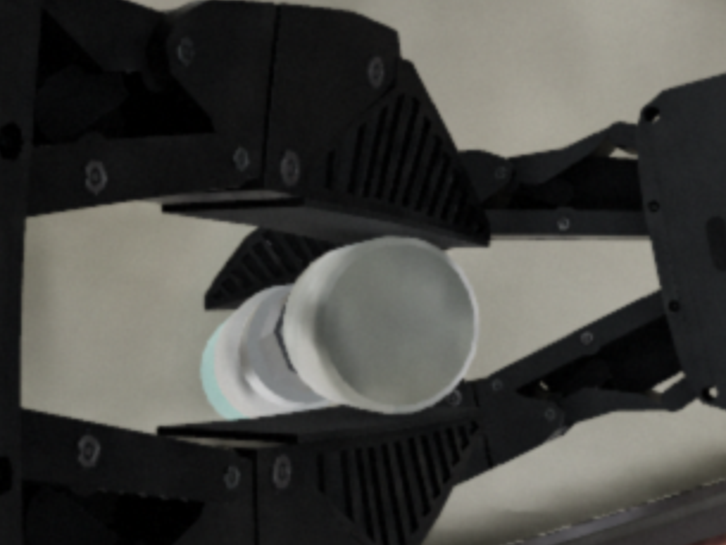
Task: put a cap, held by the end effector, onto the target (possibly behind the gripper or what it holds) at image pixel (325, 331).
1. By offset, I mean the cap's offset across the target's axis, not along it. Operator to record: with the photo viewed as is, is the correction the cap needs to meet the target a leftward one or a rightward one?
Rightward
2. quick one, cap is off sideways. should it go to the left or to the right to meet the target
to the right
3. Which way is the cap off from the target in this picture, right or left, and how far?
Left, 4.7 mm
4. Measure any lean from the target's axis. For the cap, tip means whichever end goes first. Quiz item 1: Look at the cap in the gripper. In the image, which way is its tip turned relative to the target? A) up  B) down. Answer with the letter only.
A
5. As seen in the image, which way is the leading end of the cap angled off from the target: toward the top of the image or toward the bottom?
top
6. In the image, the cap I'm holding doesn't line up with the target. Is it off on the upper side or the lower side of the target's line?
lower
